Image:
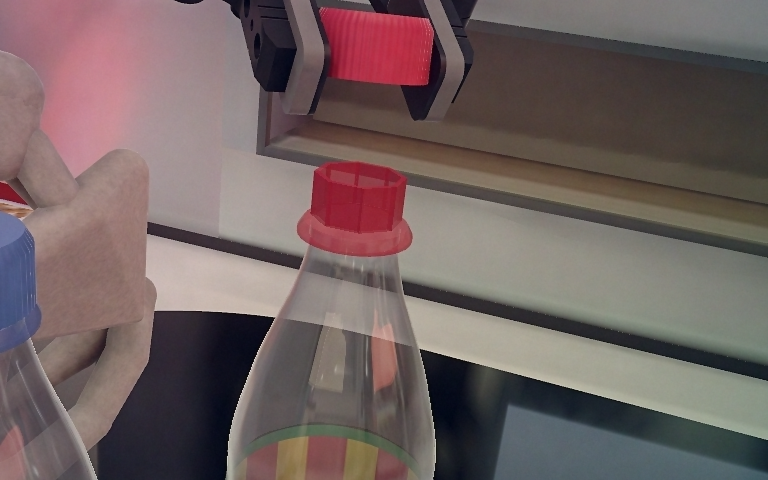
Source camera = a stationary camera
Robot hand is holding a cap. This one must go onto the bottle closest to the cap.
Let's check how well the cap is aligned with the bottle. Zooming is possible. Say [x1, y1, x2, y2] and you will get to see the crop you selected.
[220, 0, 480, 260]
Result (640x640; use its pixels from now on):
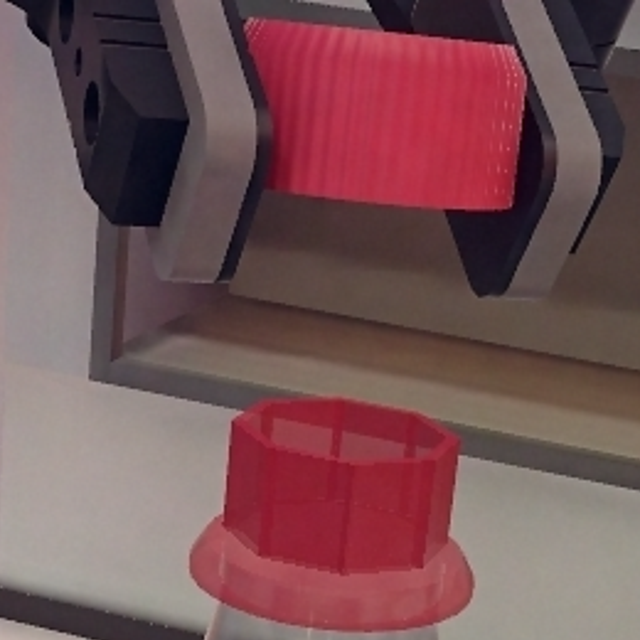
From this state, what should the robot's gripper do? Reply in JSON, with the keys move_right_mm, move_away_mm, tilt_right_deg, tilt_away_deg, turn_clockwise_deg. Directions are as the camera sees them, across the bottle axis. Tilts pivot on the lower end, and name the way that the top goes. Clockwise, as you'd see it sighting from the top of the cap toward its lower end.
{"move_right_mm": 0.5, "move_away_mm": 1.6, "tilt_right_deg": 0, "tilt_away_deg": -6, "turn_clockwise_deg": 0}
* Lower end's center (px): [366, 191]
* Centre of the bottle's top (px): [346, 429]
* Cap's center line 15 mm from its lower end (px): [380, 42]
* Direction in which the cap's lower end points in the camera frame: [-0.10, 0.96, 0.25]
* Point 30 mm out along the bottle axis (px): [375, 153]
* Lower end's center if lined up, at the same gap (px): [371, 188]
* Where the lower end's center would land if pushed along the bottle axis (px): [341, 432]
